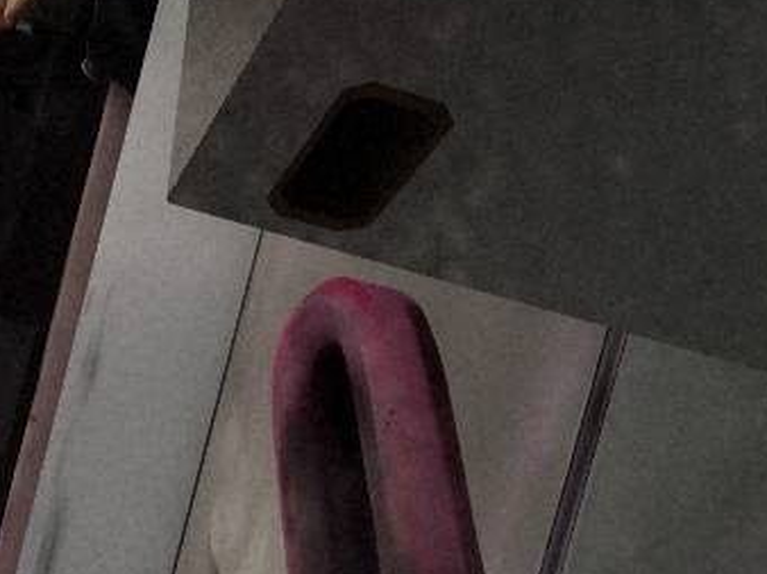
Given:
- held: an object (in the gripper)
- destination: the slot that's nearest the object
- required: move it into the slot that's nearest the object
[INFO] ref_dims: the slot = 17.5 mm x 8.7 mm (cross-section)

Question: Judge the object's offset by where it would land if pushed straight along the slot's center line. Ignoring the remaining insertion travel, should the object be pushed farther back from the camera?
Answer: Yes.
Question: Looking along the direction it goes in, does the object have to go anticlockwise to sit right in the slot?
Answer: Yes
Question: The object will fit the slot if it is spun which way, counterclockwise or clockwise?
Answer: counterclockwise
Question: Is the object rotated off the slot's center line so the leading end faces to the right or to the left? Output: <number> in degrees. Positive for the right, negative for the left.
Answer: -11
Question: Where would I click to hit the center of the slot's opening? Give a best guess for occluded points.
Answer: x=356, y=162
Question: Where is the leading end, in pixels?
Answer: x=337, y=294
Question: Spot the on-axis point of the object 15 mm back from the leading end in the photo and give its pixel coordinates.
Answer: x=365, y=454
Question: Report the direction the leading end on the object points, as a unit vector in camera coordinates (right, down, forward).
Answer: [-0.11, -0.90, 0.43]
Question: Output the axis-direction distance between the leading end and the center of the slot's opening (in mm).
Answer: 16.0
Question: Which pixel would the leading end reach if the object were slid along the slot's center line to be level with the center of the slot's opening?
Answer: x=346, y=139
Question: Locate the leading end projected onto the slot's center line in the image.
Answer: x=348, y=316
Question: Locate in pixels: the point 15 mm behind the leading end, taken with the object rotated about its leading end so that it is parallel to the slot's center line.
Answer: x=328, y=456
